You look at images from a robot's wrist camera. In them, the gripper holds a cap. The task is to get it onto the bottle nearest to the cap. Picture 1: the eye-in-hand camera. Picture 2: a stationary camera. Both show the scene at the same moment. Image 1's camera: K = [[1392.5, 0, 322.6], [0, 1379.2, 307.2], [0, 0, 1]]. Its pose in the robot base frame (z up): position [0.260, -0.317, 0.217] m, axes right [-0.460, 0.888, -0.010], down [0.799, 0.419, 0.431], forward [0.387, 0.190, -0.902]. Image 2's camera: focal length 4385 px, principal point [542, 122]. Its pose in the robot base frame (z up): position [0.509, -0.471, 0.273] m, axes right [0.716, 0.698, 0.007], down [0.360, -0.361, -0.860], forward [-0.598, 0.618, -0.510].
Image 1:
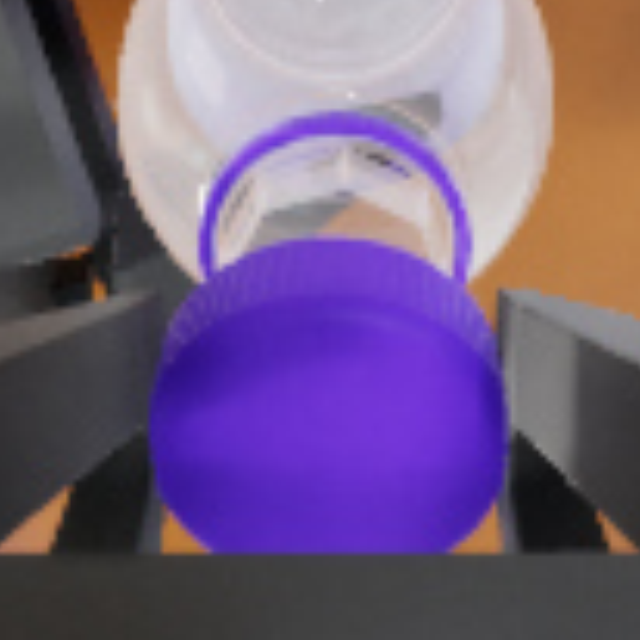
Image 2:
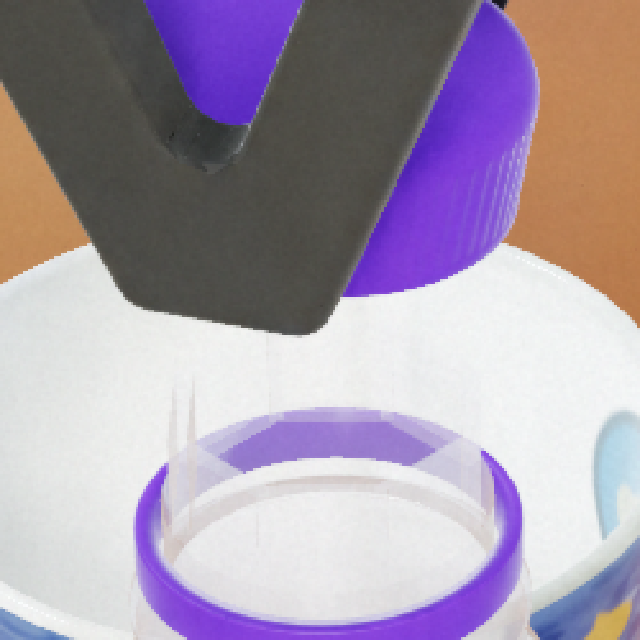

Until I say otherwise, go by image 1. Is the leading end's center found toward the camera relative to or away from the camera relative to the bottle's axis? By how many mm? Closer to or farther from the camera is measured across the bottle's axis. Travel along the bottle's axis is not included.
1 mm toward
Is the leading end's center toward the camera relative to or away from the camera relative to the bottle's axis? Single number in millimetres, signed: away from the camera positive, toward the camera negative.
-1
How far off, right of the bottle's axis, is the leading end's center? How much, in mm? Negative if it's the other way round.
0
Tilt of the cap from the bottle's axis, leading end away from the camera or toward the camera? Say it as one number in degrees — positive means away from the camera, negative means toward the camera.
-8.0
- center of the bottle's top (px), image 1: [335, 290]
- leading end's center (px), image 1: [329, 379]
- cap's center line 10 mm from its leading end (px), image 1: [328, 452]
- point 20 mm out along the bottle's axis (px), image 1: [334, 386]
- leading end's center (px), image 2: [312, 177]
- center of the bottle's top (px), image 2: [326, 405]
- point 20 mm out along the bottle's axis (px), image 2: [321, 173]
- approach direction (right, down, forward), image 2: [-0.01, 0.86, 0.51]
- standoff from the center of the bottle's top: 20 mm
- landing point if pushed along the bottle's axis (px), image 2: [317, 407]
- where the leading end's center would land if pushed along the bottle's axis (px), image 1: [331, 285]
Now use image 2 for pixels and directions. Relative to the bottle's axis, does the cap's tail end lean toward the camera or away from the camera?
toward
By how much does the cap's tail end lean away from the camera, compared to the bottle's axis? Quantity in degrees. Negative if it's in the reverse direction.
-3.0
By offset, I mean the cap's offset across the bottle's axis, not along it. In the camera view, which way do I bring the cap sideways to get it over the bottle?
To the right
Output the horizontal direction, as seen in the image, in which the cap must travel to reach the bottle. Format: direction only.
right
